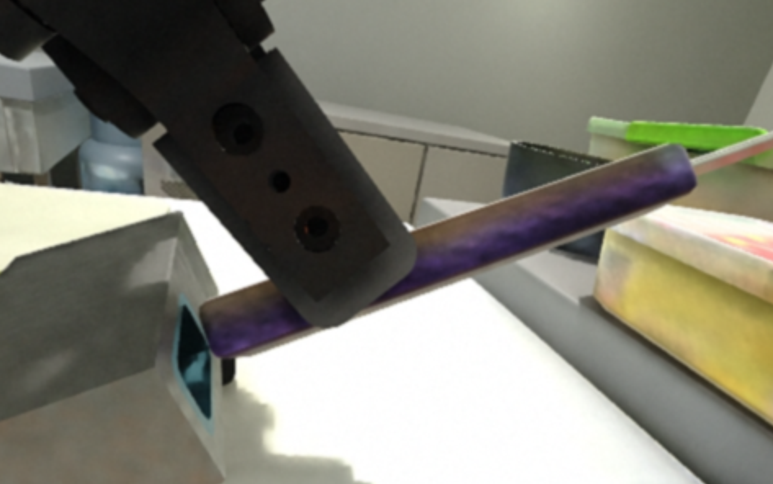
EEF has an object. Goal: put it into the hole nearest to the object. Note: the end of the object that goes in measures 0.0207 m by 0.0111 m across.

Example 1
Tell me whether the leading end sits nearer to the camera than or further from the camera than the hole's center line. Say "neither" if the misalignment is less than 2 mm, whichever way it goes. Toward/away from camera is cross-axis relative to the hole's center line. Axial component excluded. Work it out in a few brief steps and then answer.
Leading end at (219, 334), hole at (196, 358)
Gap along the axis ≈ 2.3 mm
Pushed straight in, it lands at (207, 338)
Its miss has a component of 17.2 px further from the camera
Scale that way ≈ 1.32 px/mm
Offset = 17.2 / 1.32 = 13.0 mm
Answer: further
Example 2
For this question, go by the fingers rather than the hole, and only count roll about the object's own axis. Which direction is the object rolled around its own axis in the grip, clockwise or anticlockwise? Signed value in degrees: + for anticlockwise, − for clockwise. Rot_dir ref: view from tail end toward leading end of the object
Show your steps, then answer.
Across its leading end, its midline runs from (211, 309) to (228, 359)
Square in the fingers, that would run from (208, 310) to (230, 358)
So it's rolled about 19° clockwise
Answer: -19
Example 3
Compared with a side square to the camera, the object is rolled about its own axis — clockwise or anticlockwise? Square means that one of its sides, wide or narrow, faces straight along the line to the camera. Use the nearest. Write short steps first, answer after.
Across its leading end, its midline runs from (211, 309) to (228, 359)
Square to the camera, that would run from (209, 309) to (229, 359)
So it's rolled about 7° clockwise
Answer: clockwise
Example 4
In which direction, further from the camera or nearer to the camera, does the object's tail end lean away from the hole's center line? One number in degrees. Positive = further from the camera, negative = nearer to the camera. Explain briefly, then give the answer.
If it were straight, the object would be seen about 80° from end-on
It's seen about 73° from end-on
Its tail end leans 80 - 73 = 7° nearer to the camera, so its leading end points further from the camera
Answer: -7
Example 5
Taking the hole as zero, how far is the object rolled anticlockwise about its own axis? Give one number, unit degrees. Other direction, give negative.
-37
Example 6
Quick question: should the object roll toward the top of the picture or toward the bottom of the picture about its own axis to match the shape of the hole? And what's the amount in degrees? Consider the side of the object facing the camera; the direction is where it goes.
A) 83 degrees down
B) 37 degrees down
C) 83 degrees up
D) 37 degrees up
B
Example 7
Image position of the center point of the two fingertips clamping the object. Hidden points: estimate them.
(342, 251)
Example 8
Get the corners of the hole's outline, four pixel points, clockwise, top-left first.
(183, 298), (210, 350), (211, 427), (175, 369)
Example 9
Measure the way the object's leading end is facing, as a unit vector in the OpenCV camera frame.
[-0.94, 0.34, -0.09]
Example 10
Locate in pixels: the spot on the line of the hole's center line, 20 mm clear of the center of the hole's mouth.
(313, 316)
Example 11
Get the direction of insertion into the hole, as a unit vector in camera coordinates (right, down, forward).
[-0.92, 0.33, -0.20]
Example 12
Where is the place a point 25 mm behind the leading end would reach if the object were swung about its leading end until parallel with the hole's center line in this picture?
(342, 292)
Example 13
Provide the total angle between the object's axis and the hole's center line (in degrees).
6
